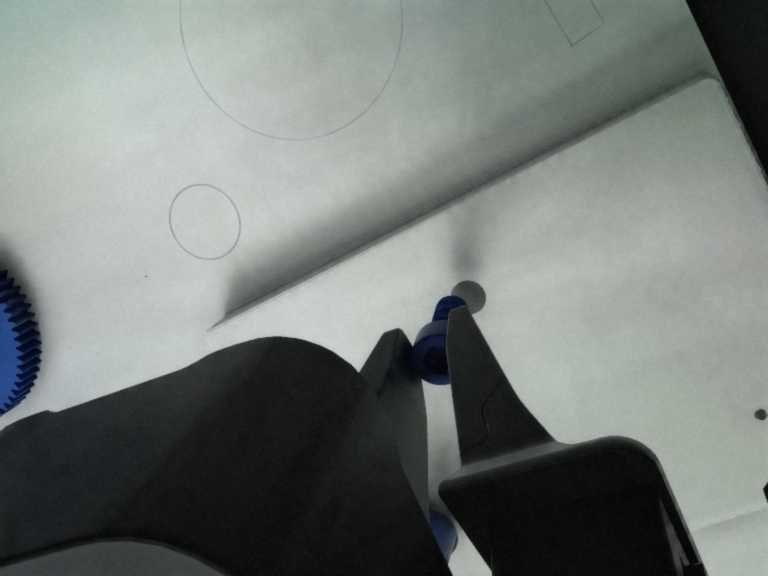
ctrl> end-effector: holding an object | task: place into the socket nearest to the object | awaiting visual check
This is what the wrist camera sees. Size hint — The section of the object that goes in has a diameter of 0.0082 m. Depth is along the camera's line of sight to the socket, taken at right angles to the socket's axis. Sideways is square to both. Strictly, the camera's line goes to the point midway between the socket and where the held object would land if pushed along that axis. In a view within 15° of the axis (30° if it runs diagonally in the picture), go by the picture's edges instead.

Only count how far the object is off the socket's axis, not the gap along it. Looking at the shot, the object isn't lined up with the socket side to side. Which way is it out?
Left
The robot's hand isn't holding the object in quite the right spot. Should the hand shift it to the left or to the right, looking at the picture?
It should shift it to the right.
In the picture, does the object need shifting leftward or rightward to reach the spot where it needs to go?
It needs shifting rightward.
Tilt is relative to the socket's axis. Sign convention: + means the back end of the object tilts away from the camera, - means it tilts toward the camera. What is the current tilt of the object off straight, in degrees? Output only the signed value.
+3
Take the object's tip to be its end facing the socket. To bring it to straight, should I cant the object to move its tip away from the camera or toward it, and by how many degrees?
Tip away from the camera, 3°
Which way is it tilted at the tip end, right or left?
left
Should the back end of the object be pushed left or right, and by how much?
Left, 5°
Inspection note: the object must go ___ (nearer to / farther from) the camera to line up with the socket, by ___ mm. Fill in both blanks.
Nearer to, 1.9 mm
